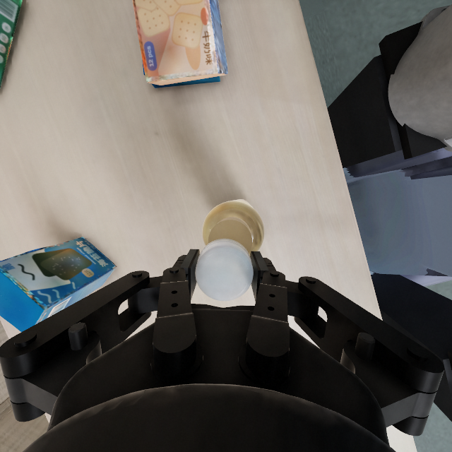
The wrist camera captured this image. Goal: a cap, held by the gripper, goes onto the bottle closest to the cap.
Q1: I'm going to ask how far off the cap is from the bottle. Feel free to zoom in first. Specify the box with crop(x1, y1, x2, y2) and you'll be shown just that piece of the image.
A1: crop(160, 210, 290, 340)
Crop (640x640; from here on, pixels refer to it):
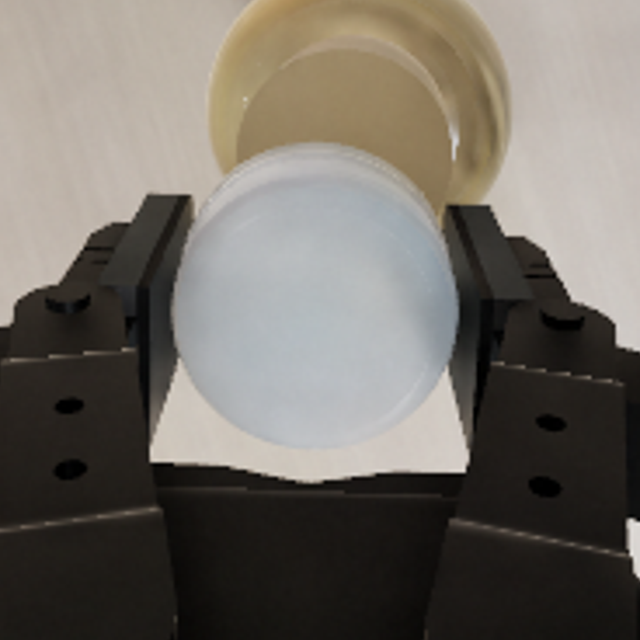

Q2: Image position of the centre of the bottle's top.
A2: (343, 157)

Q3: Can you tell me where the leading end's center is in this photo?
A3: (315, 270)

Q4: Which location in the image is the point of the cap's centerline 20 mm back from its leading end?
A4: (314, 320)

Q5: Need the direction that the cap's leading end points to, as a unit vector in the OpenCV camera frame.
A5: [0.00, -0.15, 0.99]

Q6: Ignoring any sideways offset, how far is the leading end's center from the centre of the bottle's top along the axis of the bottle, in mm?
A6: Can't tell exactly from nearly end-on: roughly 5 to 22 mm. A look from the side would settle it.

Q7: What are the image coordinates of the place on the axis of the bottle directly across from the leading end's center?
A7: (339, 168)

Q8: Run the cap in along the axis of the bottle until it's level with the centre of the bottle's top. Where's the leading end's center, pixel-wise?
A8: (320, 254)

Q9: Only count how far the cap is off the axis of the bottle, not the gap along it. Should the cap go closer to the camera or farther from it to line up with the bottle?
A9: Closer

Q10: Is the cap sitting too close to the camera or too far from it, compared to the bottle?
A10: Too far

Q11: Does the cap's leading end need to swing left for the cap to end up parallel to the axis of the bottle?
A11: no

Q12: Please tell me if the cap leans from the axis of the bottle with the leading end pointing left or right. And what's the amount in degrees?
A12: left, 5.2 deg
